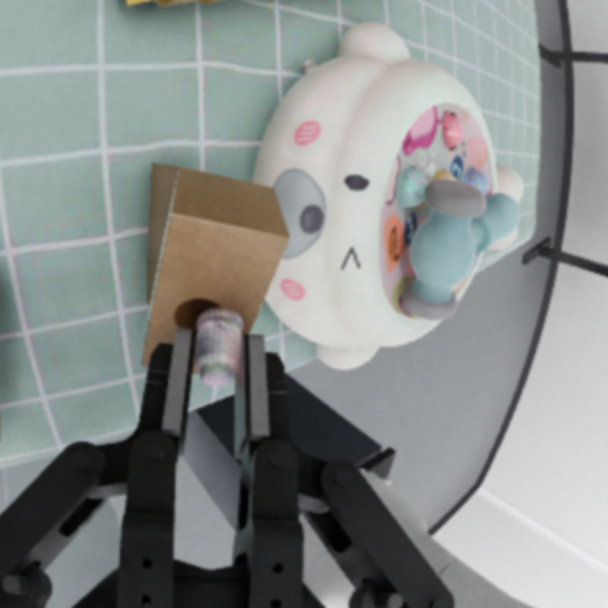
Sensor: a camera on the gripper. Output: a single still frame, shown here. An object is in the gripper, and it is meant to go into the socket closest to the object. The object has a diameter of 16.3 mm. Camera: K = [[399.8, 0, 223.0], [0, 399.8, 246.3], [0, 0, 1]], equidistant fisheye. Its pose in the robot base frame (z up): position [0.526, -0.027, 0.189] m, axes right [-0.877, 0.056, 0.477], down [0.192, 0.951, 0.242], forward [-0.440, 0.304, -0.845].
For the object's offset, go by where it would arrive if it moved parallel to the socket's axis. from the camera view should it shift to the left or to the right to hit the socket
to the left
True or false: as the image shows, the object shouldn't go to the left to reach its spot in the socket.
False
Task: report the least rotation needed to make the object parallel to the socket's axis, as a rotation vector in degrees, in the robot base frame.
[4, -4, -1]
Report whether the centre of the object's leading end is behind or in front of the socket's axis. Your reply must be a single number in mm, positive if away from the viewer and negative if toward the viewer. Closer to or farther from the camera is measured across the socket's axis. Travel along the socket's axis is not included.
-1
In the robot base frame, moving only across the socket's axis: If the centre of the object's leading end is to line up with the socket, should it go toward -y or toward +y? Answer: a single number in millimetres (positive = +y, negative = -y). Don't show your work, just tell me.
0
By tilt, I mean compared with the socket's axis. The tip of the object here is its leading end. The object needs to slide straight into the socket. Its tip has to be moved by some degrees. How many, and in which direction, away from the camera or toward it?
4.6 degrees, away from the camera.
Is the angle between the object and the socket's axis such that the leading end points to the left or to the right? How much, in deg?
Right, 4.1°
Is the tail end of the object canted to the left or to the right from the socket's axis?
Left
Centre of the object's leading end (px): (219, 322)
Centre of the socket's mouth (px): (199, 317)
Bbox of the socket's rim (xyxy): [173, 298, 225, 335]
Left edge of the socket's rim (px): (173, 317)
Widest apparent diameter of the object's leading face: 46 px
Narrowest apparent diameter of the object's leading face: 30 px
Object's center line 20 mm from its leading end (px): (217, 368)
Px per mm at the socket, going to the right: 2.7
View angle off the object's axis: 49.4°
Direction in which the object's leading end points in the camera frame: [0.04, -0.62, 0.78]
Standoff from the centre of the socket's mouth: 3 mm
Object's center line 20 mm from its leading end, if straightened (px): (221, 365)
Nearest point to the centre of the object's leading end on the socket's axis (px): (199, 323)
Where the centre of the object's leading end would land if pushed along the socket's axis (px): (219, 316)
